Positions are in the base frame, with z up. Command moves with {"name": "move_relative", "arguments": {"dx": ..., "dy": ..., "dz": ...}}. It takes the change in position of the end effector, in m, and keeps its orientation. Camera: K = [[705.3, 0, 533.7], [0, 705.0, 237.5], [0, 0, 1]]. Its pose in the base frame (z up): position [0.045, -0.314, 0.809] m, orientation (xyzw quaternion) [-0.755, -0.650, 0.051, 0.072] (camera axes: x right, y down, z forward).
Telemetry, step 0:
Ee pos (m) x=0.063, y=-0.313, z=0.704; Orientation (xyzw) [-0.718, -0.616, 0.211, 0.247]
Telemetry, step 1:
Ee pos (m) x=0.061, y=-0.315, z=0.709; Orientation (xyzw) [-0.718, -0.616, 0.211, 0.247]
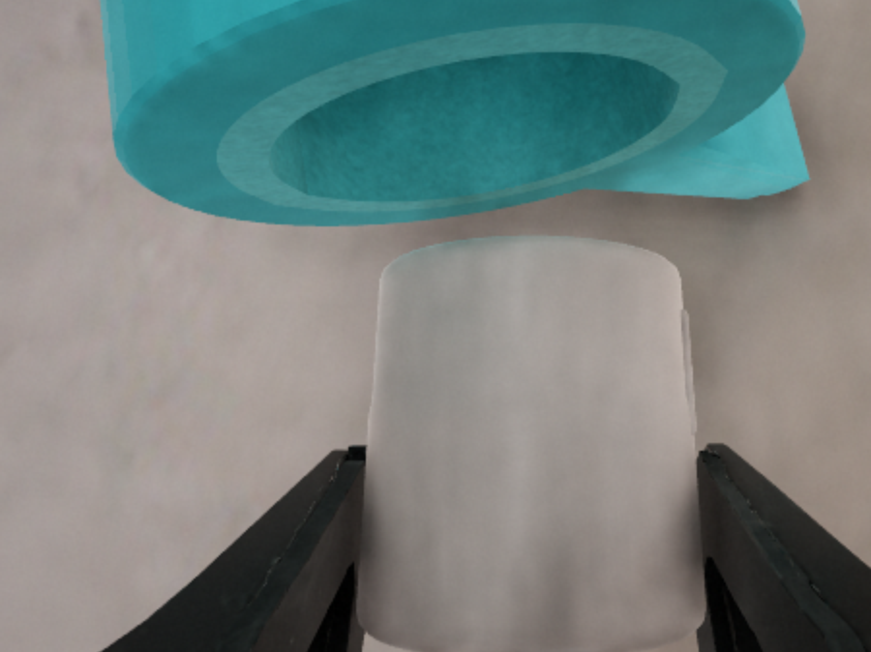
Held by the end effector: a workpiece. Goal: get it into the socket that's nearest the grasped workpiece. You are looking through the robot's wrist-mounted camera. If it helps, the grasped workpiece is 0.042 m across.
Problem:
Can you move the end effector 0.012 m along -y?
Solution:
{"name": "move_relative", "arguments": {"dx": 0.000, "dy": -0.012, "dz": 0.000}}

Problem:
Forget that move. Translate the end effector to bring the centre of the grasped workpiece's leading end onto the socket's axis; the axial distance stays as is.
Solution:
{"name": "move_relative", "arguments": {"dx": 0.000, "dy": -0.004, "dz": 0.021}}
